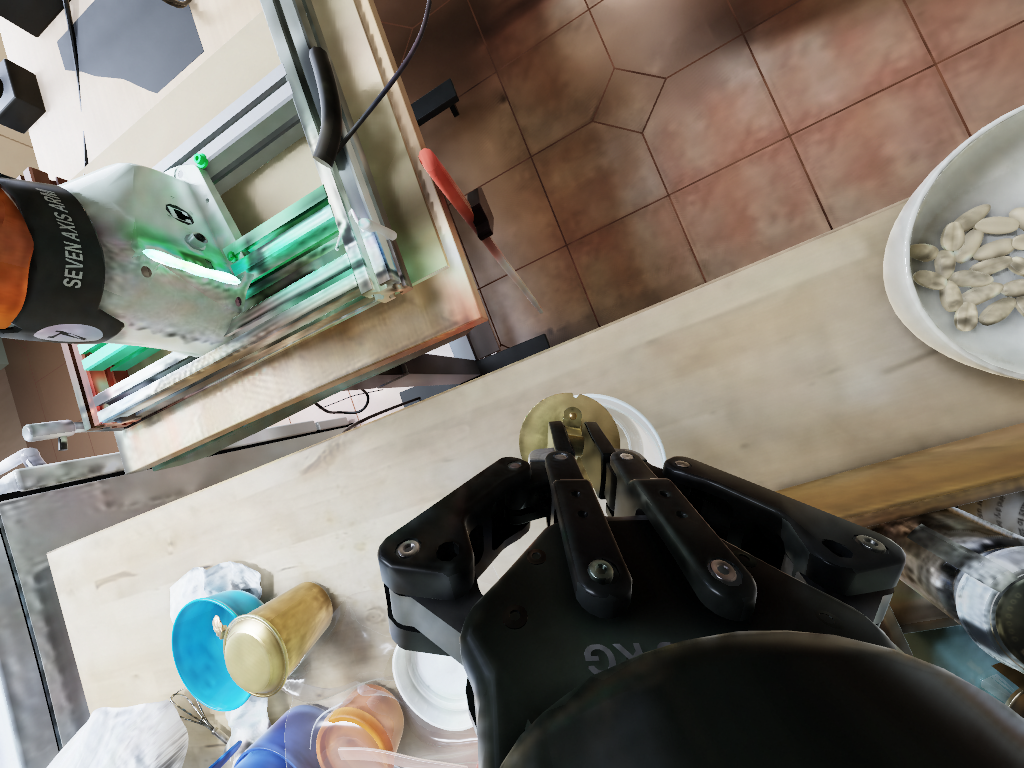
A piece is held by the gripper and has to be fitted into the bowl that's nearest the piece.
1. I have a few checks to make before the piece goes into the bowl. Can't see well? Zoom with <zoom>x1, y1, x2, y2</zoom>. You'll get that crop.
<zoom>430, 210, 770, 550</zoom>
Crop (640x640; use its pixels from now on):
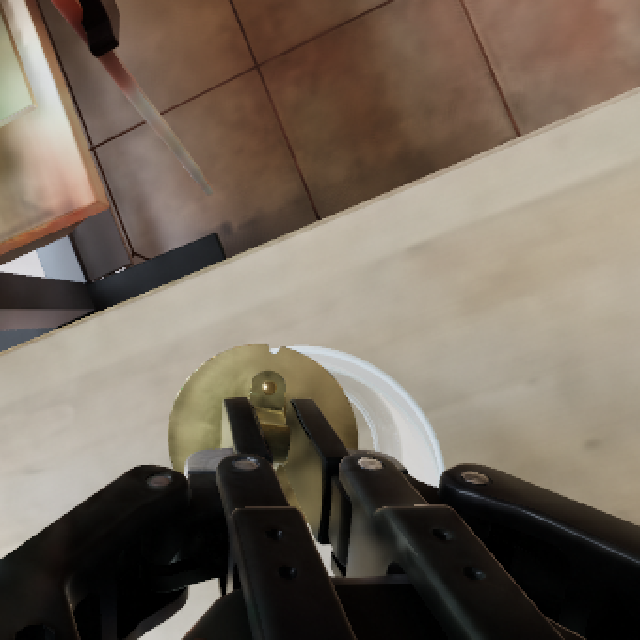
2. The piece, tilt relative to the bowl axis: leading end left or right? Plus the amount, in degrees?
left, 8°
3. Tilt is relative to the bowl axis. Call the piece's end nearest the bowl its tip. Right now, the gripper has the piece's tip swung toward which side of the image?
Left
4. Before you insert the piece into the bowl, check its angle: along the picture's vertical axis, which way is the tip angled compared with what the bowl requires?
Down
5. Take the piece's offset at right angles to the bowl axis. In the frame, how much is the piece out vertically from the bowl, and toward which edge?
20 mm, toward the top edge
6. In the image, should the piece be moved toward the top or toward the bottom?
Bottom
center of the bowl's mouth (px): (301, 493)
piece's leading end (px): (261, 436)
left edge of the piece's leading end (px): (167, 433)
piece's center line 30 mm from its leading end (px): (268, 446)
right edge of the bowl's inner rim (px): (439, 504)
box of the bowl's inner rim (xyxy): [178, 368, 438, 619]
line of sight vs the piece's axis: 6°
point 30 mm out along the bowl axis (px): (300, 525)
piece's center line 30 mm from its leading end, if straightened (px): (252, 459)
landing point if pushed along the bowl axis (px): (263, 430)
